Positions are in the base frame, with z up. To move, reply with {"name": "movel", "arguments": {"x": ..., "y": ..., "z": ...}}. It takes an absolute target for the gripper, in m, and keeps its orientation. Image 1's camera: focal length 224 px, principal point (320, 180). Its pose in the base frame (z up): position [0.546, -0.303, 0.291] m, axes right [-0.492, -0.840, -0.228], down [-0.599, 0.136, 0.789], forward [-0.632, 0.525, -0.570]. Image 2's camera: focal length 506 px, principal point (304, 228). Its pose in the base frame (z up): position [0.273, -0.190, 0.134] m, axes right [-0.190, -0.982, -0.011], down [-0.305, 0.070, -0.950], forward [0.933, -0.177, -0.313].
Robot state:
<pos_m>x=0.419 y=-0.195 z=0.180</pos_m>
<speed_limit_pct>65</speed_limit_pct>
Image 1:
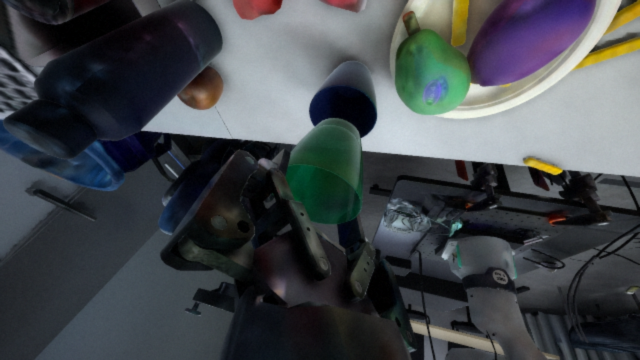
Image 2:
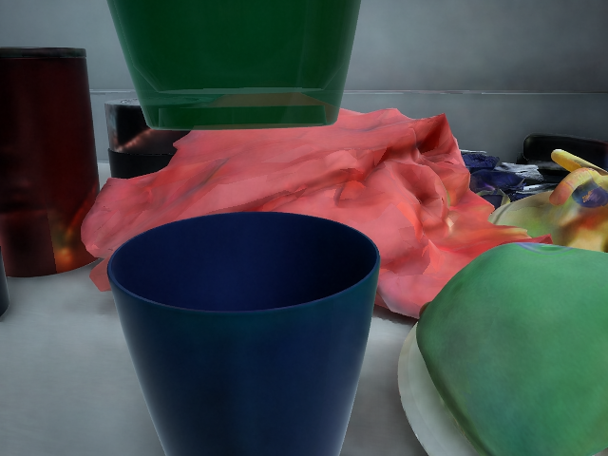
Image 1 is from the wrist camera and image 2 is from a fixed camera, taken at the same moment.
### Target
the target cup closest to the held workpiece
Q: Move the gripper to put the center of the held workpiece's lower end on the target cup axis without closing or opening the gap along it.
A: {"name": "movel", "arguments": {"x": 0.419, "y": -0.194, "z": 0.180}}

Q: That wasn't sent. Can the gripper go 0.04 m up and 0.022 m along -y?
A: {"name": "movel", "arguments": {"x": 0.419, "y": -0.217, "z": 0.220}}
